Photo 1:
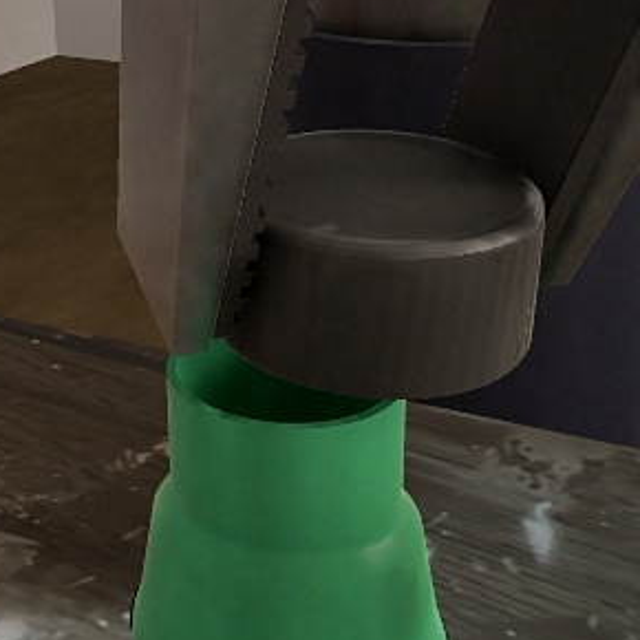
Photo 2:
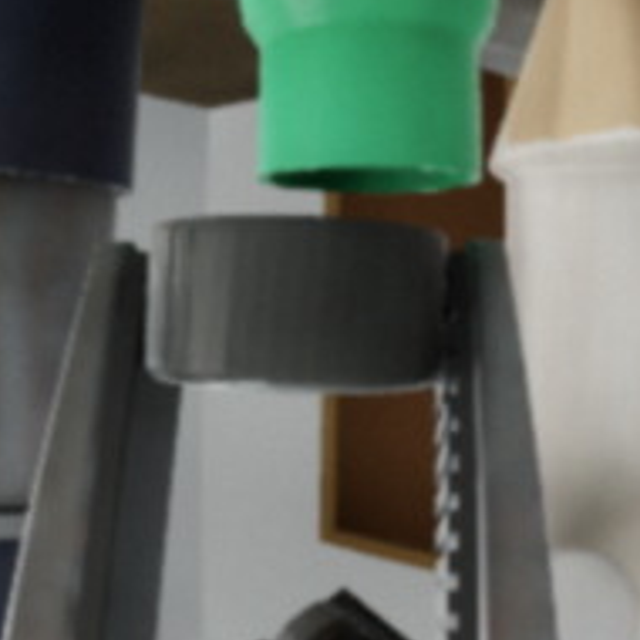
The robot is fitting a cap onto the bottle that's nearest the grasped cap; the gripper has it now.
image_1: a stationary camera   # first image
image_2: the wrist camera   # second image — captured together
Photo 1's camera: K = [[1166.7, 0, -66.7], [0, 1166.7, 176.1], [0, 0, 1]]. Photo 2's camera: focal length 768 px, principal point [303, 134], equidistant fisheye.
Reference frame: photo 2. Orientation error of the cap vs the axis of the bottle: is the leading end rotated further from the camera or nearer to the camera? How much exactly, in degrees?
Further, 4.4°
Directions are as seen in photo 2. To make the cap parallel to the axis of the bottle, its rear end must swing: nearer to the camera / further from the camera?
Further
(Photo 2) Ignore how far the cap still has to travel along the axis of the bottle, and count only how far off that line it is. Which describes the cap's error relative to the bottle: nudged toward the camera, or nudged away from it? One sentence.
It's nudged toward the camera.
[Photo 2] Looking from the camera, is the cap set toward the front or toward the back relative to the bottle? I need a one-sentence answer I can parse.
It is set toward the front.
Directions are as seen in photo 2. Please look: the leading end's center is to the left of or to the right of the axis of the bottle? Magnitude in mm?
Left, 8.7 mm
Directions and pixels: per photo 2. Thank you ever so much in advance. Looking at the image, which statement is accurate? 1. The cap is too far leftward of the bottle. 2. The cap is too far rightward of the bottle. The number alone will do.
1
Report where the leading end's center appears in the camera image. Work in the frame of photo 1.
[363, 316]
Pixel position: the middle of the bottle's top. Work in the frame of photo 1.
[282, 368]
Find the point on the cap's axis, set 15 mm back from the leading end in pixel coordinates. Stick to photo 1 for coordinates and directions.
[371, 200]
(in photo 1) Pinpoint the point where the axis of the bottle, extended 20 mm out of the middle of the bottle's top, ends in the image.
[281, 216]
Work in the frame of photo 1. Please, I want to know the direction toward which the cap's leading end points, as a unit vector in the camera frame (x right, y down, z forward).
[0.08, 0.92, 0.38]
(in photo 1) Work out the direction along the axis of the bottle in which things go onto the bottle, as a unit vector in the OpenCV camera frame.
[0.10, 0.95, 0.31]
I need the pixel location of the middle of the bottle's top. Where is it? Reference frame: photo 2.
[369, 181]
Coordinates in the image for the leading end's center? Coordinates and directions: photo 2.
[298, 237]
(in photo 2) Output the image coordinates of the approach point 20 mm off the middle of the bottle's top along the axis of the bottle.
[368, 341]
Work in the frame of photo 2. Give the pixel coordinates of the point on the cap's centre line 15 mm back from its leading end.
[295, 362]
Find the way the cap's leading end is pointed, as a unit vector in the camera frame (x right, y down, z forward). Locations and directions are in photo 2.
[0.03, -0.97, 0.25]
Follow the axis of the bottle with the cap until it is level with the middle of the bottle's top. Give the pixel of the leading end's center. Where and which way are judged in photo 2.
[299, 177]
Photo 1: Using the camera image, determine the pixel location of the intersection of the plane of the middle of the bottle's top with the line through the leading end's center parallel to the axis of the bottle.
[362, 370]
